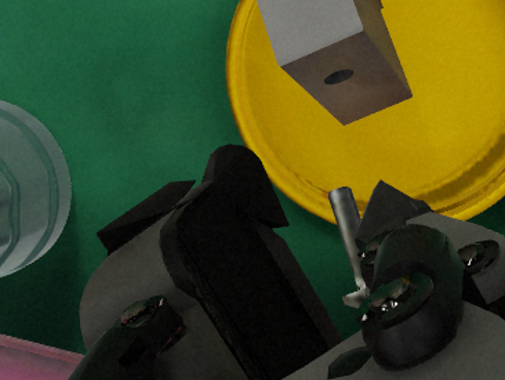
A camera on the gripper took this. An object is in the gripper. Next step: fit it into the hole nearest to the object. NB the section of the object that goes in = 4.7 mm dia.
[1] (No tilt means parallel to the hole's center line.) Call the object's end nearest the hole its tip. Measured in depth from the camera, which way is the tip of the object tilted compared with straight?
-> Toward the camera
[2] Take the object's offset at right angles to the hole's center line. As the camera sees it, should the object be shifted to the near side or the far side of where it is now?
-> the far side
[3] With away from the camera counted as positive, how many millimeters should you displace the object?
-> 2.6 mm
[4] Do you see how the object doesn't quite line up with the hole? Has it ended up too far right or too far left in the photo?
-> It's ended up too far left.
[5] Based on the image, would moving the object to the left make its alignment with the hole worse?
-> Yes
